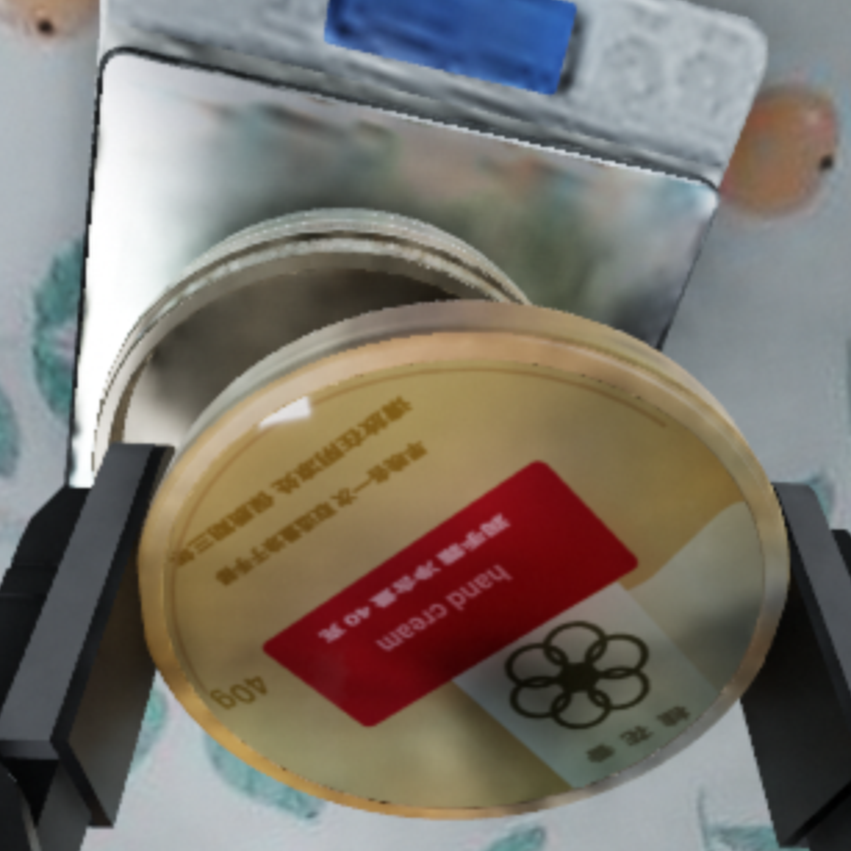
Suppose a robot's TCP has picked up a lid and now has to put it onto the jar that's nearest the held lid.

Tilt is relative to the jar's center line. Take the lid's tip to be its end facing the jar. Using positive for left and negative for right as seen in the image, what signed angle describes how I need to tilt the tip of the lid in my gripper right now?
4°

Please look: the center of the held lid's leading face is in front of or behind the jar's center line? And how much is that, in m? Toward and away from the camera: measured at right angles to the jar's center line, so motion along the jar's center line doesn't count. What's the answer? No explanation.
in front, 0.0004 m

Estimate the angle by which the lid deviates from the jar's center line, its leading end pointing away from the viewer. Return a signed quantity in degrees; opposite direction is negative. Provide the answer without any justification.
-3
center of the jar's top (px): (346, 486)
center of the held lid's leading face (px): (463, 578)
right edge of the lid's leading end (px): (765, 567)
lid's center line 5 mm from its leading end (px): (464, 608)
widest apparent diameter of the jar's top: 495 px
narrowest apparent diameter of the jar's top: 417 px
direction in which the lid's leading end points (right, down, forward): [-0.03, -0.47, 0.88]
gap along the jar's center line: 0.0234 m
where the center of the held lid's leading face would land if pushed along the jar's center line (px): (445, 476)
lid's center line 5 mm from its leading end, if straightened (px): (467, 605)
